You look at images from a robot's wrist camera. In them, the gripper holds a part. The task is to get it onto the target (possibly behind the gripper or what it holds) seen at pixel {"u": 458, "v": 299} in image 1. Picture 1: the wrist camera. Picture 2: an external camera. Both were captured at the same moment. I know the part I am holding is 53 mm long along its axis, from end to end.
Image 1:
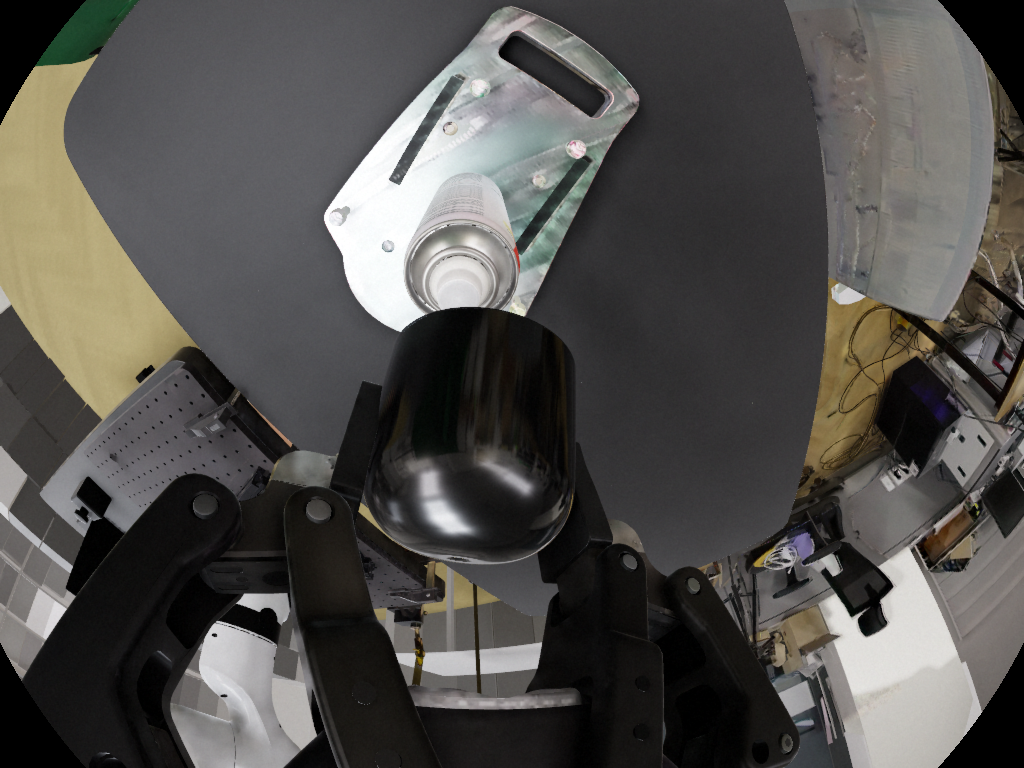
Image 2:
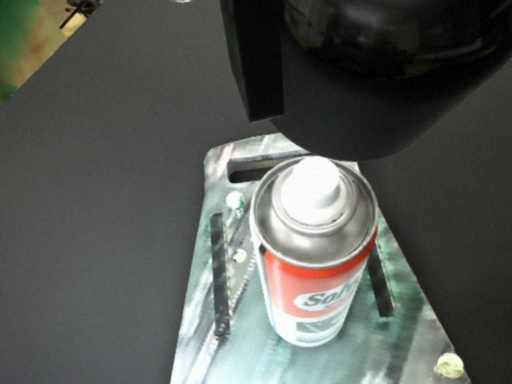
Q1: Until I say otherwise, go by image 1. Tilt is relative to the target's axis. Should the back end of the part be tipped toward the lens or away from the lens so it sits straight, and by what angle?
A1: Toward the lens, 19.0°
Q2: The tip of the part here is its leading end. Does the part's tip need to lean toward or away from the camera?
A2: It needs to lean away from the camera.
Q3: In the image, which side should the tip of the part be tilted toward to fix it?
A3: Left
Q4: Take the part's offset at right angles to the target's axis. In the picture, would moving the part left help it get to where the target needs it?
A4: Yes
